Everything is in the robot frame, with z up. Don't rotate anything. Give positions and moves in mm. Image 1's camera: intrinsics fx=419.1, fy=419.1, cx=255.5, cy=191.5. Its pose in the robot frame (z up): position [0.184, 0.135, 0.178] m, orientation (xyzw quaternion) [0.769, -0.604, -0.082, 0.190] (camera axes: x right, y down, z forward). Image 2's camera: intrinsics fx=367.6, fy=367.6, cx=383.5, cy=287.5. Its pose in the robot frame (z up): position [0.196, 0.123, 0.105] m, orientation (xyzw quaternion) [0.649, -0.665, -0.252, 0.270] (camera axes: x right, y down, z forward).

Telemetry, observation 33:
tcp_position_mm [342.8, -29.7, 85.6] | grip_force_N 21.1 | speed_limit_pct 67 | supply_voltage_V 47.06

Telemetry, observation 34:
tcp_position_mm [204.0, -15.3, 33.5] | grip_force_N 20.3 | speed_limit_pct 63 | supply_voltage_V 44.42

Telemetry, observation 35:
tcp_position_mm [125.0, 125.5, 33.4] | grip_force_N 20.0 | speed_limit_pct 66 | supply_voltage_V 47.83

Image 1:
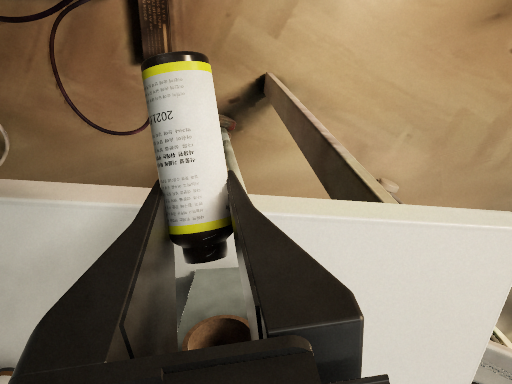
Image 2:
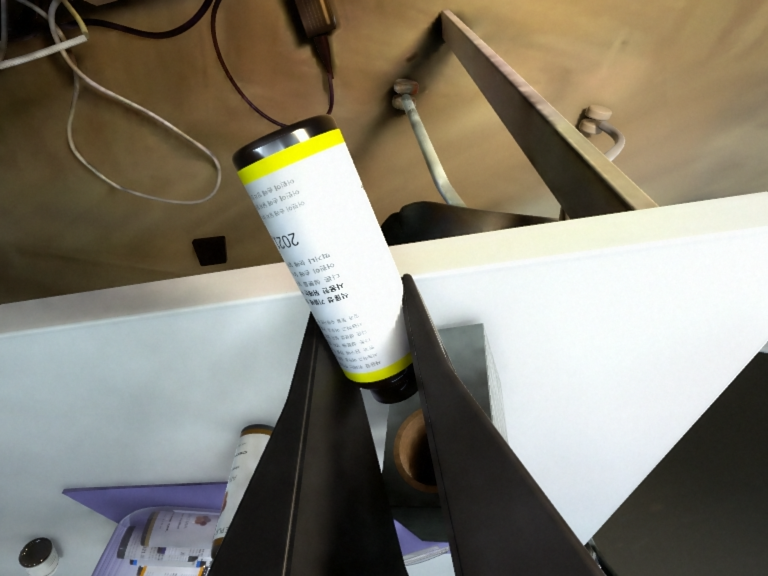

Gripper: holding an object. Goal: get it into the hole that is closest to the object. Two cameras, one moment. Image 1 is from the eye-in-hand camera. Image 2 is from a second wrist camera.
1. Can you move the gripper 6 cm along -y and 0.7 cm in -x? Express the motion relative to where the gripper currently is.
[-7.0, -60.0, 0.0]

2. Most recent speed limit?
66%

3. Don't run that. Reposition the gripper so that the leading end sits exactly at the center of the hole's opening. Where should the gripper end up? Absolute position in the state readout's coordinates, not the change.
[92.5, 113.3, 37.4]
